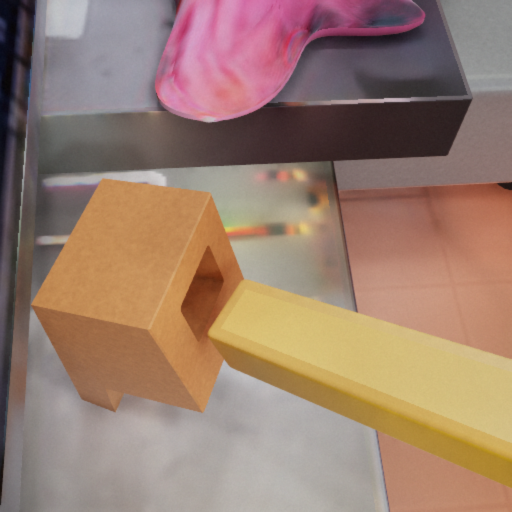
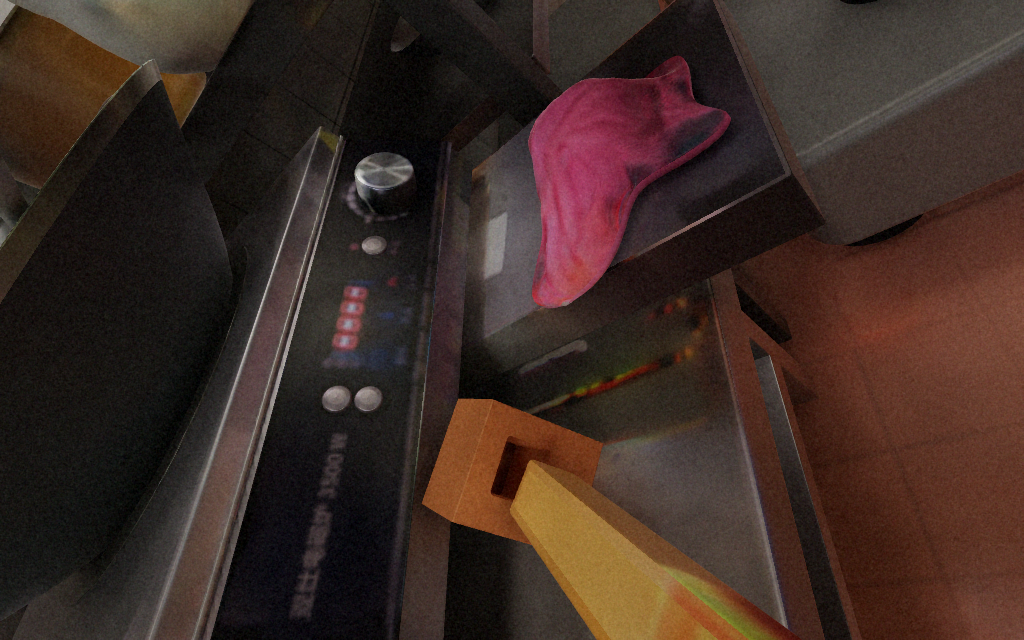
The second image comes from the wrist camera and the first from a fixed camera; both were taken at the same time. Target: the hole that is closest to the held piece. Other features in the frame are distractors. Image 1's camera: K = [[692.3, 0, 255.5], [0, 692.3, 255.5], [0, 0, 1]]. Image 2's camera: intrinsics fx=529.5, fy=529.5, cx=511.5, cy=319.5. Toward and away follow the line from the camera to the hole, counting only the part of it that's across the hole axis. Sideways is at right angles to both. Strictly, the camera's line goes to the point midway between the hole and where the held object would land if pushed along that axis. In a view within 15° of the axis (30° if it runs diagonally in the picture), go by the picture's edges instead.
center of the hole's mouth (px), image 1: (203, 294)
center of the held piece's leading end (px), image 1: (233, 322)
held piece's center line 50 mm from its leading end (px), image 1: (361, 369)
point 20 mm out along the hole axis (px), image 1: (256, 303)
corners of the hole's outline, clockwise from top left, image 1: (208, 243), (224, 280), (198, 343), (179, 309)
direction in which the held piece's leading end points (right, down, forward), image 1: [-0.81, -0.24, 0.53]
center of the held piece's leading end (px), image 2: (541, 492)
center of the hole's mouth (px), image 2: (521, 471)
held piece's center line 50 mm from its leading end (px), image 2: (587, 539)
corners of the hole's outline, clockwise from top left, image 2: (508, 434), (551, 450), (534, 509), (489, 494)
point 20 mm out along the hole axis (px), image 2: (543, 477)
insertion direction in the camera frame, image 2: [-0.45, 0.13, 0.88]
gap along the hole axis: 12.4 mm
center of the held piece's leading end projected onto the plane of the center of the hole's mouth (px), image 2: (527, 488)
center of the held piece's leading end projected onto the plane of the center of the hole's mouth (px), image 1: (201, 316)
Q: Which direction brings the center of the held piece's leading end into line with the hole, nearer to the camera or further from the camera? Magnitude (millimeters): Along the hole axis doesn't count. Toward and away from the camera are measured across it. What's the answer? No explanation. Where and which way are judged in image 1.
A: nearer, 2.3 mm
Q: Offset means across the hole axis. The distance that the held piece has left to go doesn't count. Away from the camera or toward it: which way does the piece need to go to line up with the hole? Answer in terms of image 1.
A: toward
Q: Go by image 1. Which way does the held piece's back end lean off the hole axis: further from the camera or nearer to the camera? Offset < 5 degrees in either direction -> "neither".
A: nearer
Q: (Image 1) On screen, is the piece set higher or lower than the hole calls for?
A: lower
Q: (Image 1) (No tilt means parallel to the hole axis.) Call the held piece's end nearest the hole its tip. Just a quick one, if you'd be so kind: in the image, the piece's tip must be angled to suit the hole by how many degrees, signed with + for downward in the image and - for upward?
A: +7°
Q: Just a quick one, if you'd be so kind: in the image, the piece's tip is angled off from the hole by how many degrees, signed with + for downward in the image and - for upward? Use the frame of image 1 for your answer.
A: -7°
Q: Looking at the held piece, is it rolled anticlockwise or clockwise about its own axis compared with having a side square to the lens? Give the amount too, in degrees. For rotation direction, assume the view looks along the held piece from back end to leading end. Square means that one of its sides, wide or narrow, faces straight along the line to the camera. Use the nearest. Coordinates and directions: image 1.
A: clockwise, 22 degrees
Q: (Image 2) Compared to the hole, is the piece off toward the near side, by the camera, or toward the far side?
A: Toward the far side, 5.4 mm.
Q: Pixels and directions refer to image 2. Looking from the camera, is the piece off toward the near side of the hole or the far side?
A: Far side
